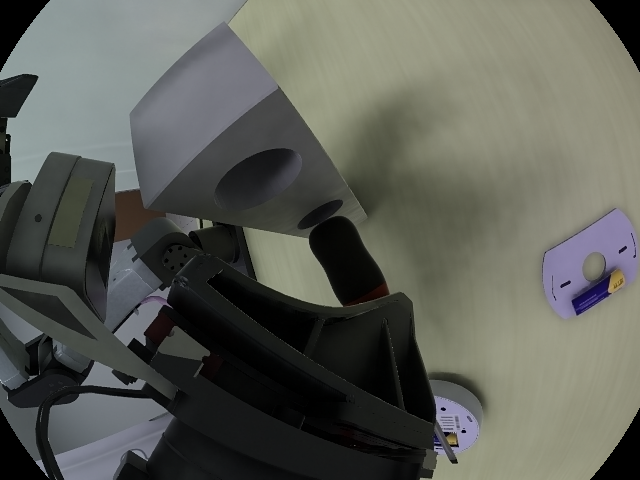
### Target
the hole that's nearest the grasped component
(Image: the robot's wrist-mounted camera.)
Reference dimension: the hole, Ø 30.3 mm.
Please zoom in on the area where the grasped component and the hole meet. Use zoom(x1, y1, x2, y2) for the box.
zoom(250, 180, 400, 330)
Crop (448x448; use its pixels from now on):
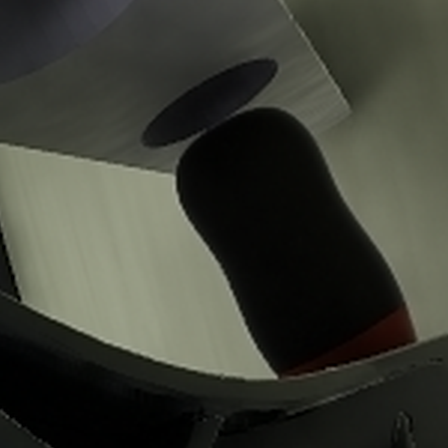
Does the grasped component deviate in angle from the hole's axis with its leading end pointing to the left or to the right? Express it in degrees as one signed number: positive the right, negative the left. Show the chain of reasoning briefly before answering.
Leading end at (222, 128)
50 mm back along its center line: (345, 347)
If it were straight, that would be at (351, 344)
The difference has a component of 6.3 px to the left
At about 5.15 px/mm, that's 6.3 / 5.15 = 1.2 mm
Its rear end leans asin(1.2 / 50) = 1° that way, so its leading end points to the right
Answer: 1
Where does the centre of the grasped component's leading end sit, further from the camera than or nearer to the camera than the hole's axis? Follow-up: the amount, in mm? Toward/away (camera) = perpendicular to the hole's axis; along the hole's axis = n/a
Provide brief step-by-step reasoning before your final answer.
Leading end at (222, 128), hole at (210, 104)
Gap along the axis ≈ 3.1 mm
Pushed straight in, it lands at (215, 115)
Its miss has a component of 11.2 px further from the camera
Scale that way ≈ 1.34 px/mm
Offset = 11.2 / 1.34 = 8.4 mm
Answer: further, 8.4 mm
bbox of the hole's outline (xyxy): [141, 58, 278, 148]
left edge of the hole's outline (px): (142, 146)
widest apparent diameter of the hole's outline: 158 px
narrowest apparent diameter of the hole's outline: 43 px
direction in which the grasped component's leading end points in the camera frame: [-0.48, -0.86, 0.19]
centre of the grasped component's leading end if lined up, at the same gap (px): (218, 118)
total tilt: 1°
